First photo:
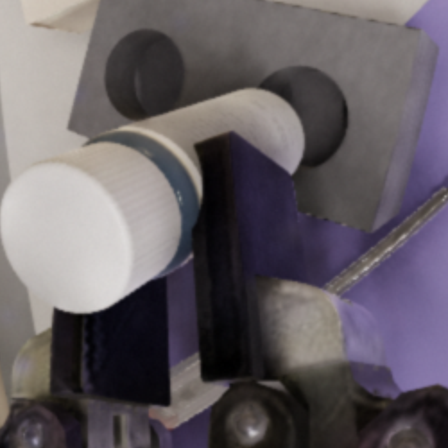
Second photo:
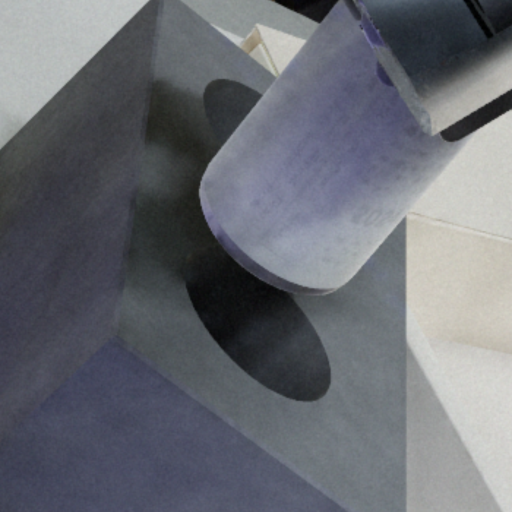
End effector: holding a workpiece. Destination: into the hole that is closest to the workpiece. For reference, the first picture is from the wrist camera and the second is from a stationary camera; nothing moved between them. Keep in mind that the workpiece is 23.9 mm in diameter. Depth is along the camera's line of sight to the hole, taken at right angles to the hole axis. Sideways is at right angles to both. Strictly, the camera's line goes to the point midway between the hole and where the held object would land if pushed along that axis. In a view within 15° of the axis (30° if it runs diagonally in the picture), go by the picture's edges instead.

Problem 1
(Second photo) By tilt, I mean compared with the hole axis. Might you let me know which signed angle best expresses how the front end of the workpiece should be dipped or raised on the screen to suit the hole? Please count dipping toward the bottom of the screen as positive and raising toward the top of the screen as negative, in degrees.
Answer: -6.1°
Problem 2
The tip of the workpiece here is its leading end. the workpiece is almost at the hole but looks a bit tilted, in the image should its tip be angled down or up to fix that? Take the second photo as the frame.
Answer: its tip should be angled up.
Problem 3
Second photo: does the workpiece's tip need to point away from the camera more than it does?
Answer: no
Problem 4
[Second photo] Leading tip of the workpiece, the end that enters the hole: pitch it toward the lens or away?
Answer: Toward the lens
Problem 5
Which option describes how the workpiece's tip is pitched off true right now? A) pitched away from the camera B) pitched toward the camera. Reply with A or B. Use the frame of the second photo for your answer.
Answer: A
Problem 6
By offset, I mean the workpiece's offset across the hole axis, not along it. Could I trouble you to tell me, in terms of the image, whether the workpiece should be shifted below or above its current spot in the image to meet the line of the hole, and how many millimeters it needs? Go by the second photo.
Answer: Below, 7.6 mm
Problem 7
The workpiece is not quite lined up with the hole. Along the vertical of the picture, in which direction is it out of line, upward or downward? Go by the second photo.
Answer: Upward
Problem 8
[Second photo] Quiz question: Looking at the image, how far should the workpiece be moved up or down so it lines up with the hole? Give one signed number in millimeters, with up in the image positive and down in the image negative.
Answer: -7.6 mm
